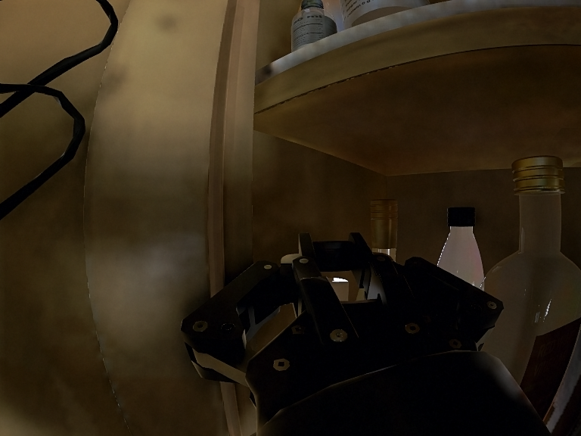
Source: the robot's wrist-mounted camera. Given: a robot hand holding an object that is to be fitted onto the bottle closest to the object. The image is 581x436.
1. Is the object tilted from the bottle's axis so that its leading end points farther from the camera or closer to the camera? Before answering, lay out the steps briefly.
If it were straight, the object would be seen about 78° from end-on
It's seen about 86° from end-on
Its tail end leans 86 - 78 = 8° farther from the camera, so its leading end points closer to the camera
Answer: Closer

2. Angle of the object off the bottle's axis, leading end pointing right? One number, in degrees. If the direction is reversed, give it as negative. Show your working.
Leading end at [330, 270]
10 mm back along its center line: [330, 255]
If it were straight, that would be at [330, 255]
The difference has a component of 0.3 px left
At about 1.51 px/mm, that's 0.3 / 1.51 = 0.2 mm
Its tail end leans asin(0.2 / 10) = 1° that way, so its leading end points right
Answer: 1
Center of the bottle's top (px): [330, 282]
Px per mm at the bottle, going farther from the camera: 0.4
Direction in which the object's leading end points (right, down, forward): [0.00, 0.99, -0.14]
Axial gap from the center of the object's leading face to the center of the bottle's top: 8.2 mm
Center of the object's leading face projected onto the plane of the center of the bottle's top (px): [330, 282]
